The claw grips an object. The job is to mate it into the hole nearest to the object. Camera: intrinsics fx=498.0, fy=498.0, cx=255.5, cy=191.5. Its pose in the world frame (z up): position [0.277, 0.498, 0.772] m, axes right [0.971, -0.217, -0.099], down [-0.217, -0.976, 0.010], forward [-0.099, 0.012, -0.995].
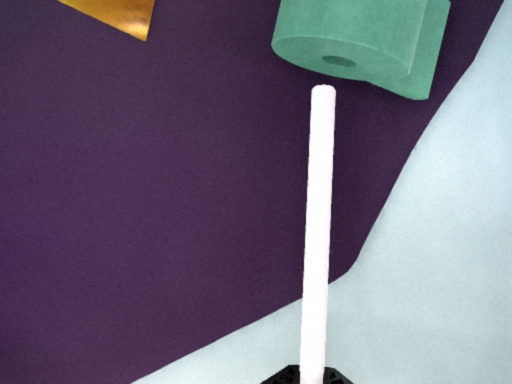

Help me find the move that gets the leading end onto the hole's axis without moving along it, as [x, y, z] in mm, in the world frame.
[2.8, -1.3, 1.2]

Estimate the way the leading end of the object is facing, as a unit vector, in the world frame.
[0.26, 0.96, -0.08]

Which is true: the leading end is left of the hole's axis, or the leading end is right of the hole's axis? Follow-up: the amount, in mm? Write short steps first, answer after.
Leading end at [323, 87], hole at [338, 61]
Gap along the axis ≈ 10.0 mm
Pushed straight in, it lands at [330, 60]
Its miss has a component of 8.7 px left
Scale that way ≈ 2.79 px/mm
Offset = 8.7 / 2.79 = 3.1 mm
So: Left, 3.1 mm

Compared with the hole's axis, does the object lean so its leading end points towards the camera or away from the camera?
Away

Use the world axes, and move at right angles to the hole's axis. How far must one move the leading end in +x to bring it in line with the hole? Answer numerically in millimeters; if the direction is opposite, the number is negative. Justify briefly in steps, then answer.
Move right ≈ 3.1 mm, along [0.90, -0.43, 0.00]
Move away from the camera ≈ -1.2 mm, along [0.00, 0.00, -1.00]
x: 3.1 × 0.9 + -1.2 × 0.0 = 2.8 mm
So: 2.8

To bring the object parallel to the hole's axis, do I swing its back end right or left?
Left

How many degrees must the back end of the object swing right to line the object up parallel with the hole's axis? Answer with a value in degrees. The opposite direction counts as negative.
-10
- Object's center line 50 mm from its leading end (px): [318, 225]
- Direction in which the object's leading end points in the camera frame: [0.05, -1.00, 0.07]
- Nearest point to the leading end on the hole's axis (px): [332, 88]
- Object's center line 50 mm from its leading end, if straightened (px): [292, 221]
